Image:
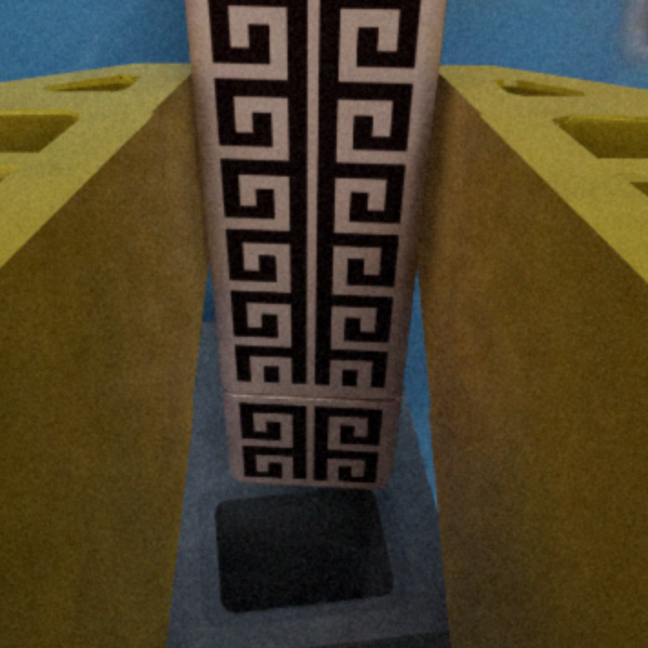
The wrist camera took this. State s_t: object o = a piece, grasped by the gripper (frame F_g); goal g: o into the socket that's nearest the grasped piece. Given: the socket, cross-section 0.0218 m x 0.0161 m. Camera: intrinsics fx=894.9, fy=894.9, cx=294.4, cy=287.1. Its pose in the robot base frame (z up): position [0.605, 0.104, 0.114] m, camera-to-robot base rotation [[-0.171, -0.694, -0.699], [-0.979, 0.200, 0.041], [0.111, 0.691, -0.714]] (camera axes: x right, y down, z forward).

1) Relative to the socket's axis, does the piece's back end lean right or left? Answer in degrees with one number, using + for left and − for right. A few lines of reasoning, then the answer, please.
Leading end at [310, 447]
50 mm back along its center line: [314, 62]
If it were straight, that would be at [323, 68]
The difference has a component of 9.2 px left
At about 12.69 px/mm, that's 9.2 / 12.69 = 0.7 mm
Its back end leans asin(0.7 / 50) = 1° that way, so its leading end points right
=> 1

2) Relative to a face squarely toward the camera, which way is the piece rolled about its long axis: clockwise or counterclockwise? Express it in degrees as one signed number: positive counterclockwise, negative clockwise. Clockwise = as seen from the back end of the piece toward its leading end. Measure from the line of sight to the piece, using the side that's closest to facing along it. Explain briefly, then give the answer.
Across its leading end, its midline runs from [235, 443] to [386, 451]
Square to the camera, that would run from [235, 446] to [386, 448]
So it's rolled about 3° clockwise
=> -3

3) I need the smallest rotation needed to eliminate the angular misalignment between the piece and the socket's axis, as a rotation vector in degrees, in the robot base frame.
[0, -1, -1]

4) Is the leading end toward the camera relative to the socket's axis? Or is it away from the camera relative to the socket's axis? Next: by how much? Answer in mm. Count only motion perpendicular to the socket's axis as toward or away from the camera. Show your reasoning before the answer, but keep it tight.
Leading end at [310, 447], socket at [301, 546]
Gap along the axis ≈ 18.4 mm
Pushed straight in, it lands at [308, 530]
Its miss has a component of 15.8 px away from the camera
Scale that way ≈ 6.86 px/mm
Offset = 15.8 / 6.86 = 2.3 mm
=> 2.3 mm away

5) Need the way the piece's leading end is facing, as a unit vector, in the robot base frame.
[-0.99, 0.17, 0.02]

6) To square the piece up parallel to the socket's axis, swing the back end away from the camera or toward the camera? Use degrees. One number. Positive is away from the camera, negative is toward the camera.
-1

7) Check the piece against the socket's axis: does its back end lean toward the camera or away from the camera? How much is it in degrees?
1 degree away

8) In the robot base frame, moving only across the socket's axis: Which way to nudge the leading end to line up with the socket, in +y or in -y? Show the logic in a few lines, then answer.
Move right ≈ -0.8 mm, along [-0.18, -0.97, 0.14]
Move away from the camera ≈ -2.3 mm, along [-0.03, -0.14, -0.99]
y: -0.8 × -0.97 + -2.3 × -0.14 = 1.1 mm
=> +y

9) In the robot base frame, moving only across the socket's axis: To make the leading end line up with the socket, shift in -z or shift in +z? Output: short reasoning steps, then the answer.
Move right ≈ -0.8 mm, along [-0.18, -0.97, 0.14]
Move away from the camera ≈ -2.3 mm, along [-0.03, -0.14, -0.99]
z: -0.8 × 0.14 + -2.3 × -0.99 = 2.2 mm
=> +z

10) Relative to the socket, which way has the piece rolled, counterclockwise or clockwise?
clockwise

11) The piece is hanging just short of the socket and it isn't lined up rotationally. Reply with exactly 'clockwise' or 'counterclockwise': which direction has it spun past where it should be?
clockwise

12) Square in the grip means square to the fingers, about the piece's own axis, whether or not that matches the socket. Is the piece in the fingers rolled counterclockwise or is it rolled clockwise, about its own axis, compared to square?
clockwise

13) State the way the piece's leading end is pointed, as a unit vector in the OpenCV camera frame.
[0.01, 0.73, 0.68]

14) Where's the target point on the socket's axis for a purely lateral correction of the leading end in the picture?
[303, 463]

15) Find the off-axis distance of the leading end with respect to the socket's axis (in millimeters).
2.4
